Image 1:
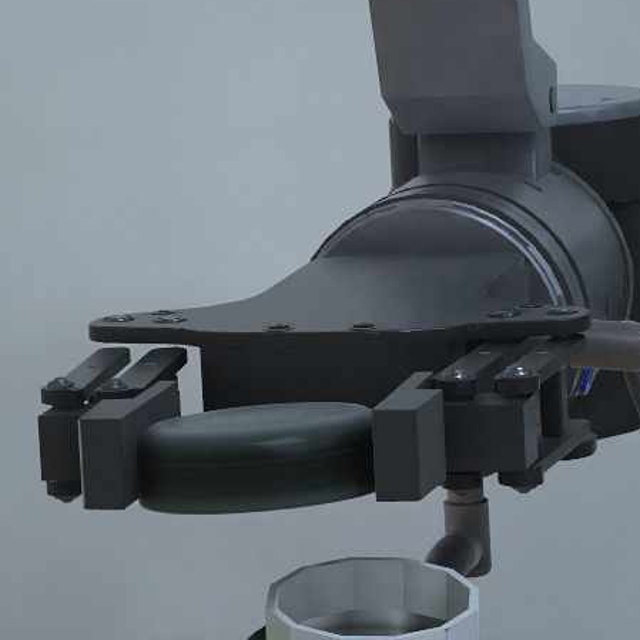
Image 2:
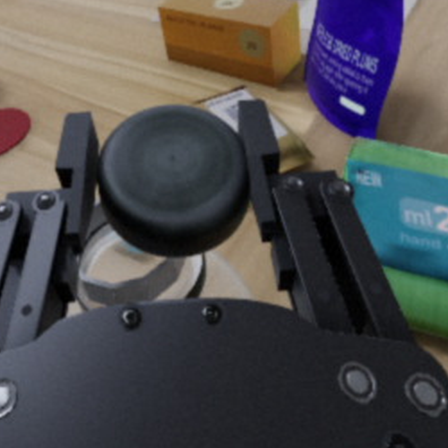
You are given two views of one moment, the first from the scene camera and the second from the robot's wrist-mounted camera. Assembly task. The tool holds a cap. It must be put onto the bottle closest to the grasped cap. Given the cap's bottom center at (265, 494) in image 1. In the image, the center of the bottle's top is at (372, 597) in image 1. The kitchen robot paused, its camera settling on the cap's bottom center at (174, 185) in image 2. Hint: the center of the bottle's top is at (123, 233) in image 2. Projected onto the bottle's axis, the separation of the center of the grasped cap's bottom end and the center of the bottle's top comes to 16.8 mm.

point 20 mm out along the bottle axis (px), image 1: (372, 483)
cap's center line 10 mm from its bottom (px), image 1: (260, 434)
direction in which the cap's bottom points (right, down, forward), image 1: [0.09, 0.99, 0.09]
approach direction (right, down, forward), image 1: [0.00, 0.95, 0.32]
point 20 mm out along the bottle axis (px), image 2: (108, 184)
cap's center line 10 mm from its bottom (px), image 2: (173, 164)
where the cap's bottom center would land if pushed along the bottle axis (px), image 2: (183, 227)
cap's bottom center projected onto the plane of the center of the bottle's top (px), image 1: (266, 588)
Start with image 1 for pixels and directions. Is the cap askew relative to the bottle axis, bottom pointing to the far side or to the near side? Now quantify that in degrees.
14° to the near side
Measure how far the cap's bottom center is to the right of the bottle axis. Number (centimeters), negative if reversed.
-1.74
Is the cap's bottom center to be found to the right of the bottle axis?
no
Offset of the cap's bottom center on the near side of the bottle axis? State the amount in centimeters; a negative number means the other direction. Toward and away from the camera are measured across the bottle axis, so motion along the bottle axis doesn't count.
-0.41
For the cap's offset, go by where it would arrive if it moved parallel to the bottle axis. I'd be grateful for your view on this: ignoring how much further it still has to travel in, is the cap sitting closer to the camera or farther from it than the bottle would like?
farther
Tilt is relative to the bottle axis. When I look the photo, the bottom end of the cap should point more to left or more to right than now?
left
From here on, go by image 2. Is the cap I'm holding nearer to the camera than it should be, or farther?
It's nearer than it should be.
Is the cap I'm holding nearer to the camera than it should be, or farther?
It's nearer than it should be.
